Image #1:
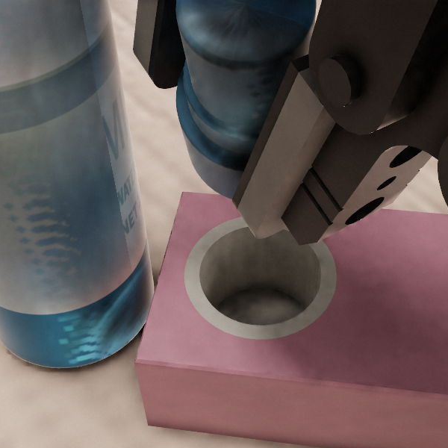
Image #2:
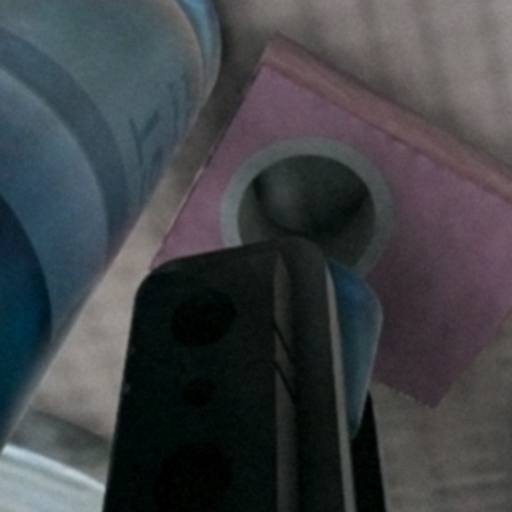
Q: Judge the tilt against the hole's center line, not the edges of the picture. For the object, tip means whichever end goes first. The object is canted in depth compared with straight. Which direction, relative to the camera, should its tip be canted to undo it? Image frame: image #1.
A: Toward the camera
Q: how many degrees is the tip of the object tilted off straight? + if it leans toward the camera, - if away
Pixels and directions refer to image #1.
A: -26°
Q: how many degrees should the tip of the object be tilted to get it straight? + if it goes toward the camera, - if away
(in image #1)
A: +26°
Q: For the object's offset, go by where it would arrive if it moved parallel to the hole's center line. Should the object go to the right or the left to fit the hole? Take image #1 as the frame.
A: It should go to the right.
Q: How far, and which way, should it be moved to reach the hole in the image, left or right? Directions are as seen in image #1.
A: 0.9 mm right
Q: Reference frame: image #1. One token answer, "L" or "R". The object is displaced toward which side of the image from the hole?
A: L
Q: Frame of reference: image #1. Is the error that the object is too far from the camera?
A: Yes
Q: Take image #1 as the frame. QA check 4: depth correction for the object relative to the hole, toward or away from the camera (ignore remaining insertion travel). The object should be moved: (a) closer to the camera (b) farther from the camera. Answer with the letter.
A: a
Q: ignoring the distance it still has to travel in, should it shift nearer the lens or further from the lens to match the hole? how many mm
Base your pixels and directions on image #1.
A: nearer the lens, 4.0 mm
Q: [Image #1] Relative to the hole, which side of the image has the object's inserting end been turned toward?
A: Right
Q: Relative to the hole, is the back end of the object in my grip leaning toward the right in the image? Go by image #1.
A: No
